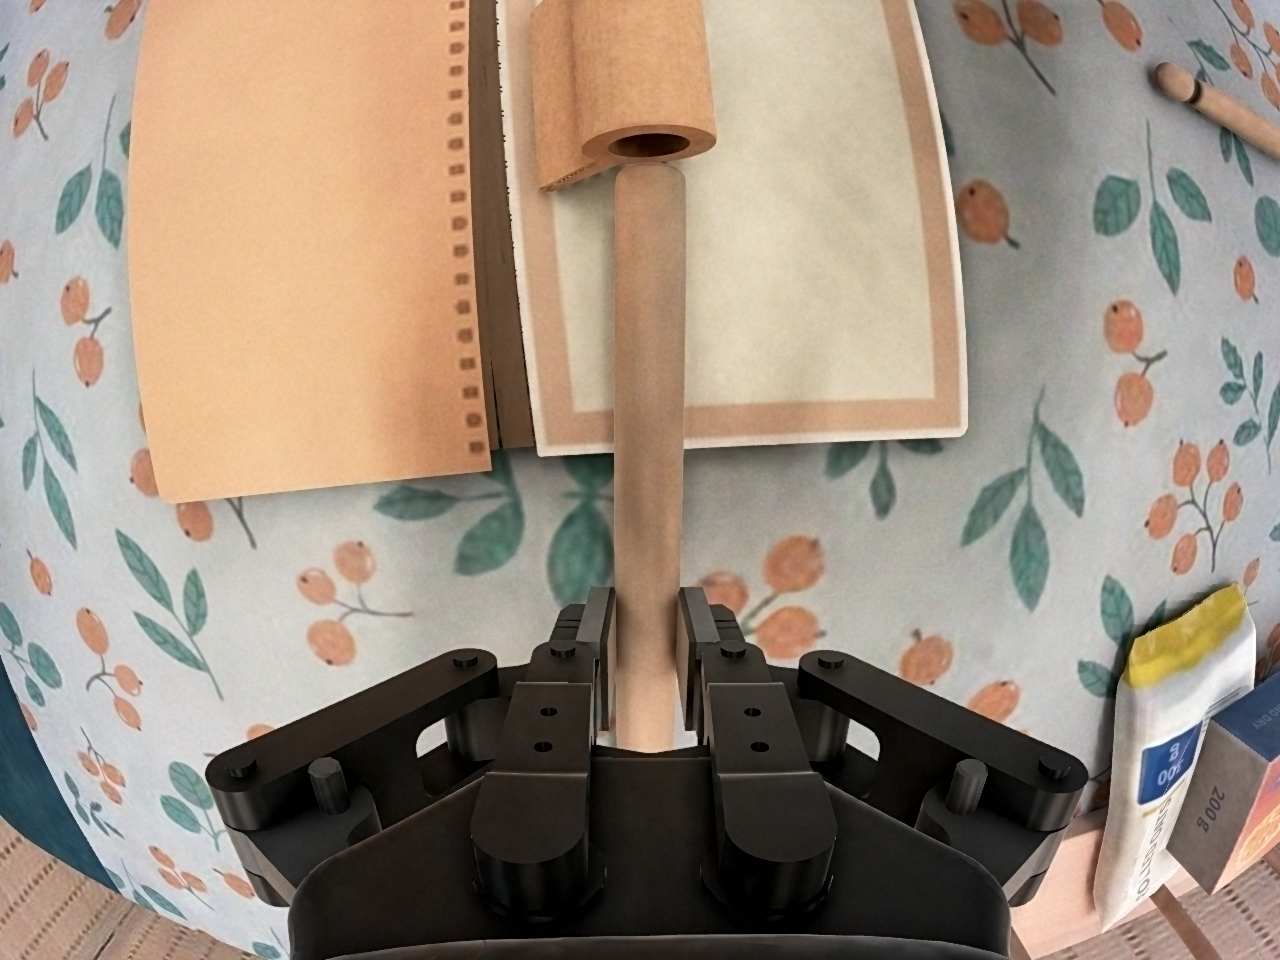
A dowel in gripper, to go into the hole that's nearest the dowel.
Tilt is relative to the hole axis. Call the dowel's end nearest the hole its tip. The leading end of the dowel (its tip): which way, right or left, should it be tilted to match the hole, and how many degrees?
Left, 4°
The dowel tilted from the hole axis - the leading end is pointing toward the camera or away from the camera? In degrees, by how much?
away, 1°
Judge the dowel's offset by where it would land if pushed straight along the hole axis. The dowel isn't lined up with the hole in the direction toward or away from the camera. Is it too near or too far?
Too far
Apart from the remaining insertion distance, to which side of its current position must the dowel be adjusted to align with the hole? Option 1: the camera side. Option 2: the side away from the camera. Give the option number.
1
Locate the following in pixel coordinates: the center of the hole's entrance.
[648, 146]
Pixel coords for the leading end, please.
[651, 164]
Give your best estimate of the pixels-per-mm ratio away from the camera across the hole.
1.2
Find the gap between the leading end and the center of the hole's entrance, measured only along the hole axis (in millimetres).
3.5 mm
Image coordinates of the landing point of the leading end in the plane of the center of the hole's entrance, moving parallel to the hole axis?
[650, 151]
